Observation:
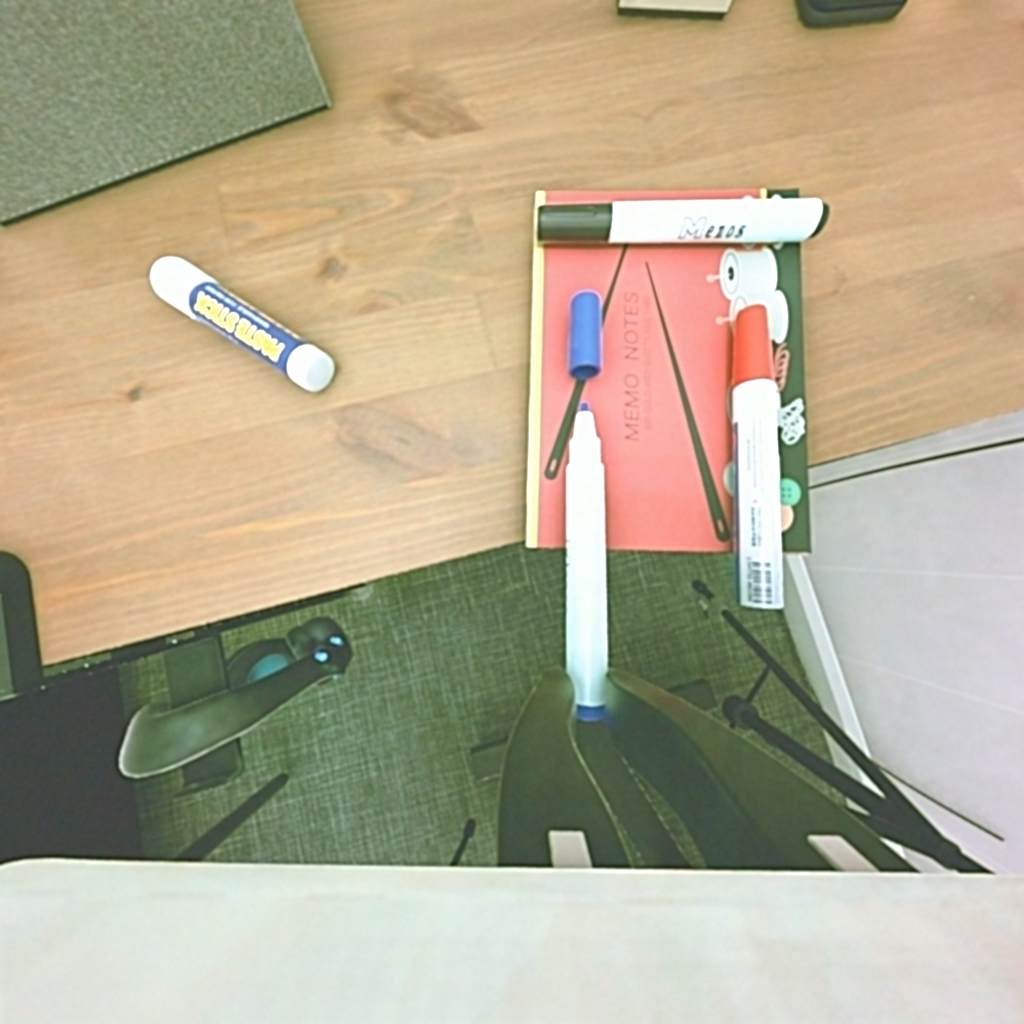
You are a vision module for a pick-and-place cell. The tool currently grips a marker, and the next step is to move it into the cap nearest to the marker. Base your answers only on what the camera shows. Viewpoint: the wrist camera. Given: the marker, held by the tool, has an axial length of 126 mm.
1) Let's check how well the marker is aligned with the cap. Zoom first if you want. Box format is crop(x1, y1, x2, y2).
crop(510, 320, 650, 460)
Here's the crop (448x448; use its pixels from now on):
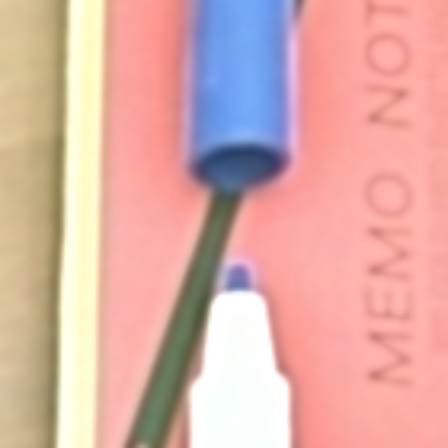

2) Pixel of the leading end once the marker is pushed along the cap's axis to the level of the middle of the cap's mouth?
[239, 155]

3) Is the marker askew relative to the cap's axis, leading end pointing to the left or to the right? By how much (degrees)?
Left, 1°

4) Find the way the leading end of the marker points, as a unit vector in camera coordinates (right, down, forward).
[0.03, -0.98, 0.18]

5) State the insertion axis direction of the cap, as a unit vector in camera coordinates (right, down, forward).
[0.03, -0.99, 0.10]

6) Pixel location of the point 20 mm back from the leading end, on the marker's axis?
[238, 404]

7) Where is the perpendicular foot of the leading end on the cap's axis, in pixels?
[237, 274]

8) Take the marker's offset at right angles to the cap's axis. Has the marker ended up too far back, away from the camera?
No

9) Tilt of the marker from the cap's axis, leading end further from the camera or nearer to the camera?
Further

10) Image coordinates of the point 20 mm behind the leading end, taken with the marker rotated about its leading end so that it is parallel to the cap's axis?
[236, 408]

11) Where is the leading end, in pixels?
[237, 265]

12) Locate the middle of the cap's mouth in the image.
[238, 166]
